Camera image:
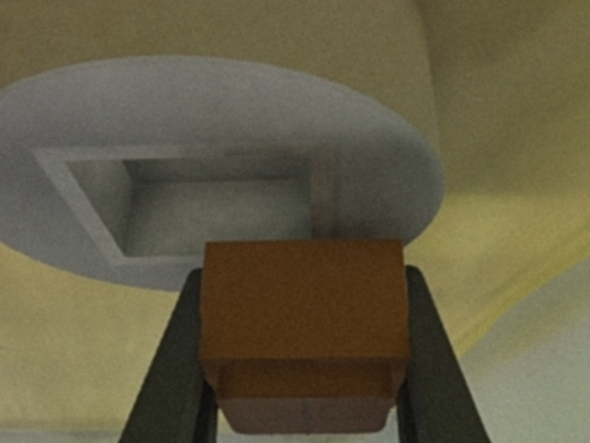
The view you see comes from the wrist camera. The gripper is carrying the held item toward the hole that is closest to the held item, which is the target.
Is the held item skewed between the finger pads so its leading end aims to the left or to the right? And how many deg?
0°

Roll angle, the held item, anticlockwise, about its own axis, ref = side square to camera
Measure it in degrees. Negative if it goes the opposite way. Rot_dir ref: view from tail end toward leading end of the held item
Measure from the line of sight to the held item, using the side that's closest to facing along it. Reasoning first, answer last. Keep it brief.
Across its leading end, its midline runs from (218, 280) to (394, 278)
Square to the camera, that would run from (217, 279) to (394, 279)
So it's rolled about 2° anticlockwise
So: 2

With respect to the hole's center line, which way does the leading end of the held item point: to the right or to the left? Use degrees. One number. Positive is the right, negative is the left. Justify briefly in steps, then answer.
Leading end at (306, 279)
20 mm back along its center line: (306, 391)
If it were straight, that would be at (308, 392)
The difference has a component of 2.7 px to the left
At about 6.03 px/mm, that's 2.7 / 6.03 = 0.4 mm
Its tail end leans asin(0.4 / 20) = 1° that way, so its leading end points to the right
So: 1

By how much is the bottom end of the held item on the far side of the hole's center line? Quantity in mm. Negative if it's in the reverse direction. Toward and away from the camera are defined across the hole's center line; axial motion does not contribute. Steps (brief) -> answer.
Leading end at (306, 279), hole at (204, 212)
Gap along the axis ≈ 2.7 mm
Pushed straight in, it lands at (306, 265)
Its miss has a component of 51.7 px further from the camera
Scale that way ≈ 2.47 px/mm
Offset = 51.7 / 2.47 = 20.9 mm
So: 20.9

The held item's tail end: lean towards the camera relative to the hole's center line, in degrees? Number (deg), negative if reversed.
2

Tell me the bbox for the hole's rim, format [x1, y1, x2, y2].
[63, 153, 312, 257]

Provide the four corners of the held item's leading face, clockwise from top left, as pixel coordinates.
(204, 241), (402, 238), (388, 309), (228, 312)

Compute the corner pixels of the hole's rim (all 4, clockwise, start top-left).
(63, 161), (308, 153), (312, 251), (125, 257)

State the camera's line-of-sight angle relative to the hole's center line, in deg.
63°

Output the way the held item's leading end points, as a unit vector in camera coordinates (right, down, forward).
[-0.01, -0.86, 0.52]
